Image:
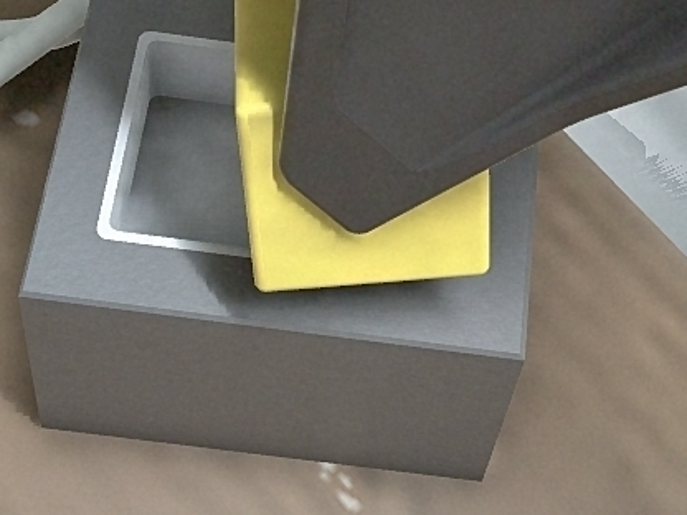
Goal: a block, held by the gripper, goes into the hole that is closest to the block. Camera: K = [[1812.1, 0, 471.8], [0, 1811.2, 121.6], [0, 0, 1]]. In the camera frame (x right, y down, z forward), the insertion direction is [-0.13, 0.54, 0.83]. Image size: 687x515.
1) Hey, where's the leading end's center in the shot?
(366, 211)
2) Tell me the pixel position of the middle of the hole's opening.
(242, 146)
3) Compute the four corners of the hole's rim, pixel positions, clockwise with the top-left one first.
(148, 39), (368, 69), (342, 260), (107, 229)
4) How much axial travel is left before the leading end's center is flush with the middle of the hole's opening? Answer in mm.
7.6 mm
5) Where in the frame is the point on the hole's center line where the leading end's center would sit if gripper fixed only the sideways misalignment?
(244, 111)
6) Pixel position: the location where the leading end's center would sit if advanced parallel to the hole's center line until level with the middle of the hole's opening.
(361, 244)
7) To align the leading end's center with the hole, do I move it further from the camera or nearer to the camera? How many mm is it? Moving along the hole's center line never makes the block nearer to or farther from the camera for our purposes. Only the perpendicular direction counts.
Further, 11.7 mm
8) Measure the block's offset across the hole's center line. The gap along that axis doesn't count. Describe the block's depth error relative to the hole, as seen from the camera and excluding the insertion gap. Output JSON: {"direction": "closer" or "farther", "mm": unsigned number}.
{"direction": "closer", "mm": 11.7}
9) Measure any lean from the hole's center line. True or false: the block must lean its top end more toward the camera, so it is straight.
True
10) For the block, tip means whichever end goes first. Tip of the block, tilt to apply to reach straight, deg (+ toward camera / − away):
-19°
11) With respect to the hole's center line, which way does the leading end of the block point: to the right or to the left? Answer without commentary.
Right
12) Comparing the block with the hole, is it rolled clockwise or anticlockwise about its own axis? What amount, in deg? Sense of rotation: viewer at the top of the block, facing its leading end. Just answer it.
Anticlockwise, 9 degrees
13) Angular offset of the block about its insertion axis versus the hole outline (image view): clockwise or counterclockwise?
counterclockwise
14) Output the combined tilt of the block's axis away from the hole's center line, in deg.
21 degrees
